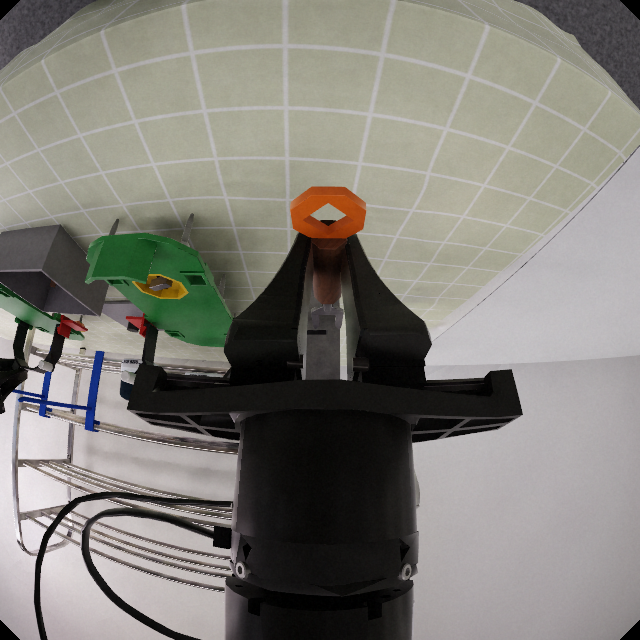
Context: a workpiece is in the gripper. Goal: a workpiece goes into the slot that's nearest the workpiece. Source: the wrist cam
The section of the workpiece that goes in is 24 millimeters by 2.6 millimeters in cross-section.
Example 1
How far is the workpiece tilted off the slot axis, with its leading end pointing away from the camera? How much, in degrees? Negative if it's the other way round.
1
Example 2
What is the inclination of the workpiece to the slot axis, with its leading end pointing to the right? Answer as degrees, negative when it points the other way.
-1
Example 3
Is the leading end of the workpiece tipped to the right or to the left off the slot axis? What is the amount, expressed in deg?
left, 1°
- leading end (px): (327, 328)
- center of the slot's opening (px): (311, 332)
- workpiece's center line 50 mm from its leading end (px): (327, 306)
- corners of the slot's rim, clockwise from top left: (296, 330), (326, 330), (326, 334), (296, 334)
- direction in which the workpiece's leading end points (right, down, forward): [0.02, 0.33, 0.94]
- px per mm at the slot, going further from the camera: 1.1
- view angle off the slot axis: 18°
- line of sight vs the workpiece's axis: 18°
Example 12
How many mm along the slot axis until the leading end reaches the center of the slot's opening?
Unclear at this size: probably 0 to 5 mm. A closer look would help.
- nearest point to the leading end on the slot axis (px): (311, 331)
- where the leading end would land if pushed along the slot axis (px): (327, 328)
